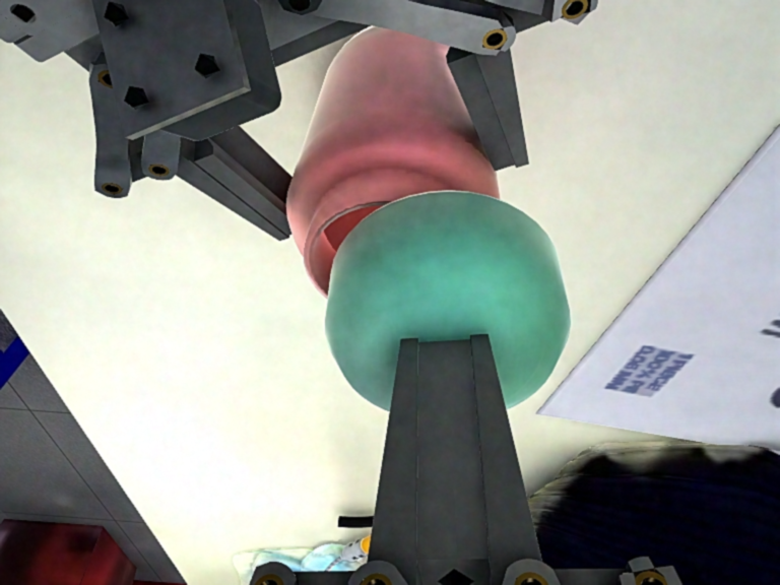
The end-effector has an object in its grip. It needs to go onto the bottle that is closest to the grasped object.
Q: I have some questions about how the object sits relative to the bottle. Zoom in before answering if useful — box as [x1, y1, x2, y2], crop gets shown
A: [190, 125, 650, 585]
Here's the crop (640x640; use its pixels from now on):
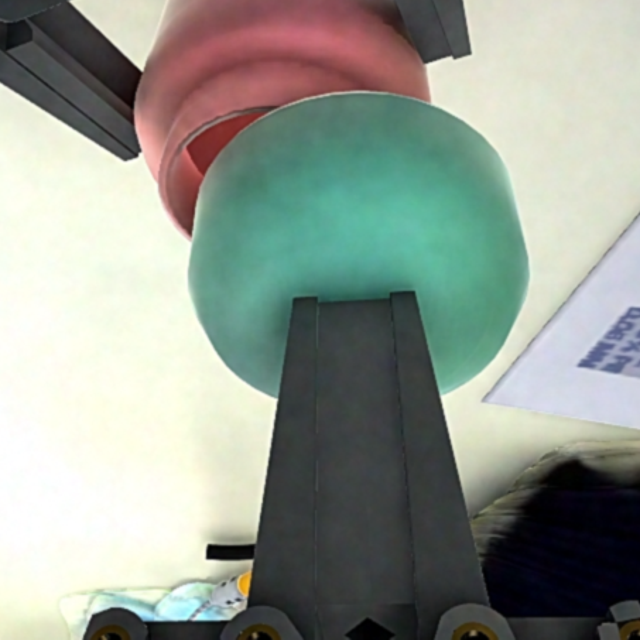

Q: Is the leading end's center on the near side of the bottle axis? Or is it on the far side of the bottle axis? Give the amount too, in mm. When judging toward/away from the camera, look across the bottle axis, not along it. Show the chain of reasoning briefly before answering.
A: Leading end at [352, 216], bottle at [275, 196]
Gap along the axis ≈ 3.9 mm
Pushed straight on, it lands at [352, 204]
Its miss has a component of 6.3 px to the far side
Scale that way ≈ 3.02 px/mm
Offset = 6.3 / 3.02 = 2.1 mm
So: 2.1 mm to the far side

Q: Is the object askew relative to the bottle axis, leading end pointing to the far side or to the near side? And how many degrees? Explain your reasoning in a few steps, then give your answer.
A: Leading end at [352, 216]
20 mm back along its center line: [354, 275]
If it were straight, that would be at [353, 279]
The difference has a component of 4.1 px to the near side
At about 3.01 px/mm, that's 4.1 / 3.01 = 1.4 mm
Its tail end leans asin(1.4 / 20) = 4° that way, so its leading end points to the far side
So: 4° to the far side
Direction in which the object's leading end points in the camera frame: [0.05, -0.67, 0.74]
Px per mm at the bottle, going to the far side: 3.0
